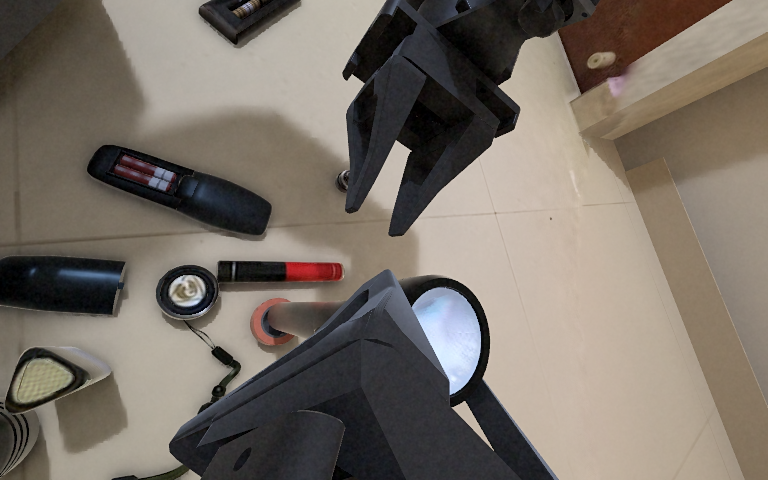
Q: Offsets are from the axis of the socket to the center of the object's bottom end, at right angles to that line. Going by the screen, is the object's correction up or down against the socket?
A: The correction is down on the screen.

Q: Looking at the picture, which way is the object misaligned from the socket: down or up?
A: Up

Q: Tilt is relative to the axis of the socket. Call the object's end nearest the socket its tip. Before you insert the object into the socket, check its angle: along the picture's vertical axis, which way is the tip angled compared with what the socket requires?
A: Up

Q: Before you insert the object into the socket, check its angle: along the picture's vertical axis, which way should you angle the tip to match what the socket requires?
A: Down

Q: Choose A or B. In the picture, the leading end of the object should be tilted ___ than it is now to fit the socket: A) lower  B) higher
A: A

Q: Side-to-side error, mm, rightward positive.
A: 2 mm

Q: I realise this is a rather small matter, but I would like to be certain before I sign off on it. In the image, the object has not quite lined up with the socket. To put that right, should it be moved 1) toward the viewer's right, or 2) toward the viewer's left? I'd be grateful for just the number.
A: 2

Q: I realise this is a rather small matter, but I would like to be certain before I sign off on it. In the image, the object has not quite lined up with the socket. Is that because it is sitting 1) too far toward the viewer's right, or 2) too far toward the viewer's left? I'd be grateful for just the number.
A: 1
